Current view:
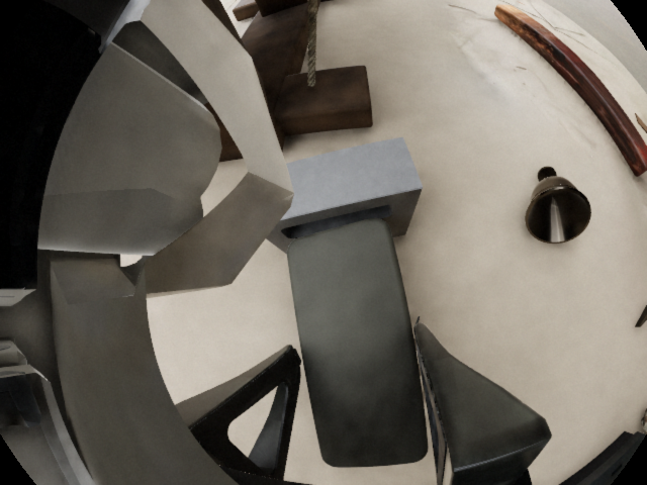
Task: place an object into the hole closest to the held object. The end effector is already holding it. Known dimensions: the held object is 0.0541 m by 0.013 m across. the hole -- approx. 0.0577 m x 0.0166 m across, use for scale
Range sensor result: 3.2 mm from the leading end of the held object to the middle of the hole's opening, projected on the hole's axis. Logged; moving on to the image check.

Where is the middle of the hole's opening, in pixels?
[337, 222]
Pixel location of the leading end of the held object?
[335, 230]
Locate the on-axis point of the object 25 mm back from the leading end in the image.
[344, 277]
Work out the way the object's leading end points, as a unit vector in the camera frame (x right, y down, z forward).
[-0.16, -0.94, 0.29]
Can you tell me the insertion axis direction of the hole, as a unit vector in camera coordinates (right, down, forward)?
[-0.17, -0.94, 0.31]
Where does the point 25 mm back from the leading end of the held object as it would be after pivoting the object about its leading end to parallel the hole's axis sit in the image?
[345, 277]
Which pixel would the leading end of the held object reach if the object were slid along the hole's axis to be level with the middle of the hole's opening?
[334, 224]
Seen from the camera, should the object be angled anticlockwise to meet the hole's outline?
No
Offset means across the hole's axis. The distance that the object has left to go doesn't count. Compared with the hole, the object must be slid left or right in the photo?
Right
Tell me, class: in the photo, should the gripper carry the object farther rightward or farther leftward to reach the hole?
It should carry it farther rightward.
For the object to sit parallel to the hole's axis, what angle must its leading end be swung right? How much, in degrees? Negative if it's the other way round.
-0.4
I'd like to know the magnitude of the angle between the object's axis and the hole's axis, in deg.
1.3
